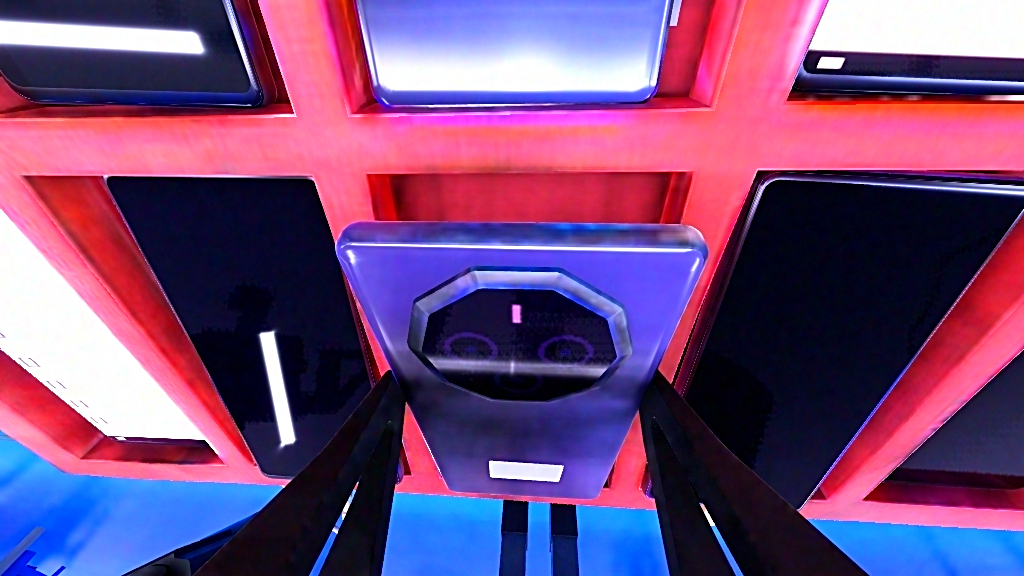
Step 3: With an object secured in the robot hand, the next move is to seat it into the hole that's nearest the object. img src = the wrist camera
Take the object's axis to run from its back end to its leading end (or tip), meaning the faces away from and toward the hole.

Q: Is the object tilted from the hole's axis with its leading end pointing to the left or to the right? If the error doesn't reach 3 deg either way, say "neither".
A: neither
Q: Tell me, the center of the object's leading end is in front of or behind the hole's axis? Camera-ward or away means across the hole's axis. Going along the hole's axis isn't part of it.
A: In front
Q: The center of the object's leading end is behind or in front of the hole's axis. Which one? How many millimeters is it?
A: In front, 2.3 mm
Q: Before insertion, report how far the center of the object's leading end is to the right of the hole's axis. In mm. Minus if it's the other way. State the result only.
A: -0.6
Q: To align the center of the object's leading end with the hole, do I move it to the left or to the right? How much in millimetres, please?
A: Right, 0.6 mm
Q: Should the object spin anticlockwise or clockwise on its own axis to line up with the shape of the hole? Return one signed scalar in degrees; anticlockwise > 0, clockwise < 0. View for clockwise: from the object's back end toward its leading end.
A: 0
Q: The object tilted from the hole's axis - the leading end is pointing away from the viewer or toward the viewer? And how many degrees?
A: Toward, 11 deg
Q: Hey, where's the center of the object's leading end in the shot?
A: (521, 405)
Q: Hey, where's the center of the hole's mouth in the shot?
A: (524, 376)
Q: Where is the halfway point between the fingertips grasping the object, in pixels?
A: (520, 377)
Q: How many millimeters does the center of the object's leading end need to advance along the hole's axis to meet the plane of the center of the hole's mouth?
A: 15.9 mm
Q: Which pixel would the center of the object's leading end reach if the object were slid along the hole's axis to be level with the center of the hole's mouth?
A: (523, 372)
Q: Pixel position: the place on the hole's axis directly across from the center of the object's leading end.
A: (522, 409)
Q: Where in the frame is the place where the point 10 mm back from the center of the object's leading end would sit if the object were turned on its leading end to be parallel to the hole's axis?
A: (519, 428)
